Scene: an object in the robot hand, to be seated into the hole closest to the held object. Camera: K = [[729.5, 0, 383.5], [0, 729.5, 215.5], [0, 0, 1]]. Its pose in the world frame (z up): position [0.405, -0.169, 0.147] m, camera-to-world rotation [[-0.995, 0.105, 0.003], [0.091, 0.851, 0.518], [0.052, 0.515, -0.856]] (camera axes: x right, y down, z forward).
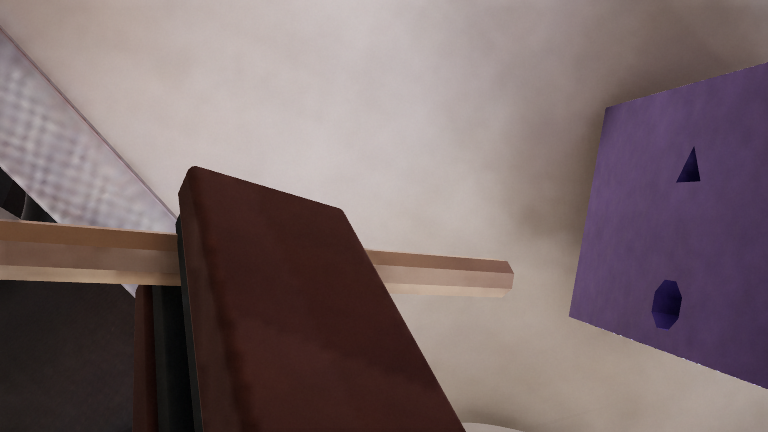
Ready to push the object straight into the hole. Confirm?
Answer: Not yet. Tilt the object's tail end 4° up in the image and 32° farther from the camera, pivoting on its leading end. Move the object 6.8 mm closer to the camera. Then push it straight in.
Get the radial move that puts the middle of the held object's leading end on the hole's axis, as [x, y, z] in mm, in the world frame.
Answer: [-1.3, -3.8, 5.5]
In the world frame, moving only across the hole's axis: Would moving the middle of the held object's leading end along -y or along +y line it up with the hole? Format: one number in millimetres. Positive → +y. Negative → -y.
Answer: -3.8
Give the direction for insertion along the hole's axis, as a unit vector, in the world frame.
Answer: [-0.95, 0.33, 0.00]
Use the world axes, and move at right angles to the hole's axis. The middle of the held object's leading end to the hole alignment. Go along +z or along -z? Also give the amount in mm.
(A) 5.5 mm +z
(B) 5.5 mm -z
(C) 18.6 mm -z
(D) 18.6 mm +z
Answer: A
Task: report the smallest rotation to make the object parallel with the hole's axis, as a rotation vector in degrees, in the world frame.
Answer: [10, 28, 14]
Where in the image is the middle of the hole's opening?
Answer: (666, 304)
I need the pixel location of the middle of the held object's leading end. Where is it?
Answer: (498, 278)
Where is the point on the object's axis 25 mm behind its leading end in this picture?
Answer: (392, 271)
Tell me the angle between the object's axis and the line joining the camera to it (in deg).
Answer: 39
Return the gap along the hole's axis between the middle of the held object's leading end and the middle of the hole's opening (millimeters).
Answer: 27.6
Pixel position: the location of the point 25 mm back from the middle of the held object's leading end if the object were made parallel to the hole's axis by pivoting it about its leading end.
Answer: (356, 253)
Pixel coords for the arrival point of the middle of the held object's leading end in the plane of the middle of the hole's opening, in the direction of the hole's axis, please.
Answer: (644, 303)
